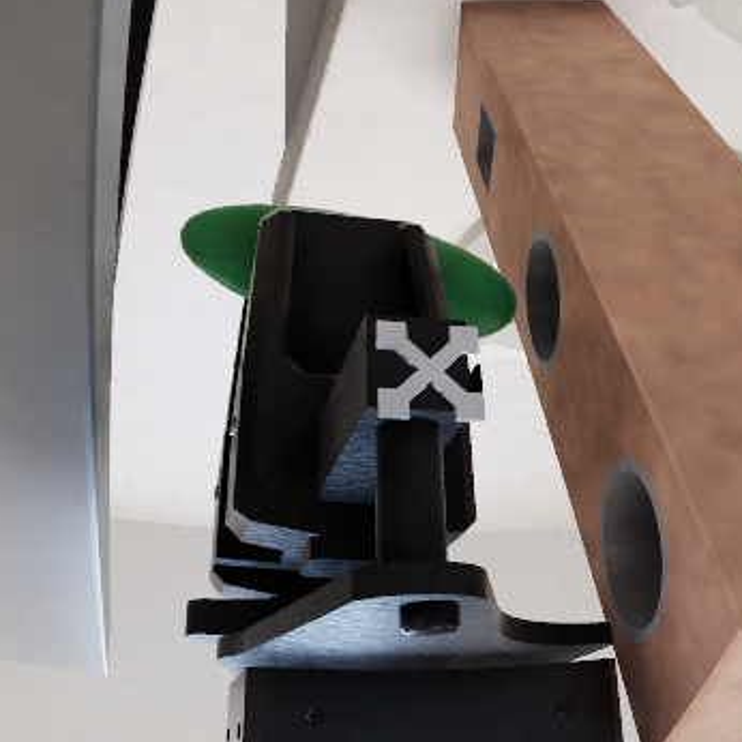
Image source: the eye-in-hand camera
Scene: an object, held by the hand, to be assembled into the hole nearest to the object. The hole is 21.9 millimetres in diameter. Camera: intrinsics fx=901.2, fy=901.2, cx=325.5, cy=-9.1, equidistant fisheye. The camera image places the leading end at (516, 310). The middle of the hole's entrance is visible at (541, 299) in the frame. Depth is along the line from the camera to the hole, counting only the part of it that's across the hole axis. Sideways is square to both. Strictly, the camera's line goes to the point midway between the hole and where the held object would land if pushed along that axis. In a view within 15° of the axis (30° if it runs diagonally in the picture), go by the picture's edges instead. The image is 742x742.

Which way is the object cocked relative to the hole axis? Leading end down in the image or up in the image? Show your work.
Leading end at (516, 310)
50 mm back along its center line: (226, 242)
If it were straight, that would be at (217, 317)
The difference has a component of 74.5 px up in the image
At about 5.97 px/mm, that's 74.5 / 5.97 = 12.5 mm
Its back end leans asin(12.5 / 50) = 14° that way, so its leading end points down in the image
Final answer: down

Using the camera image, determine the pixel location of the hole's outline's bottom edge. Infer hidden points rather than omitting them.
(544, 362)

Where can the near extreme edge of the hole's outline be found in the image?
(559, 297)

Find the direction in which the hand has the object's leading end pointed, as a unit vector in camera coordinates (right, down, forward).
[0.97, 0.25, 0.00]

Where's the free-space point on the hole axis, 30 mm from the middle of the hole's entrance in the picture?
(365, 307)

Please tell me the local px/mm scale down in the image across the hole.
5.8

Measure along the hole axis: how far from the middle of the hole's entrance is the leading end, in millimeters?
4.5 mm

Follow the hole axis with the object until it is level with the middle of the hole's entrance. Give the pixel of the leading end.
(542, 308)

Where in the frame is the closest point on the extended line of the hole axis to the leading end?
(516, 300)
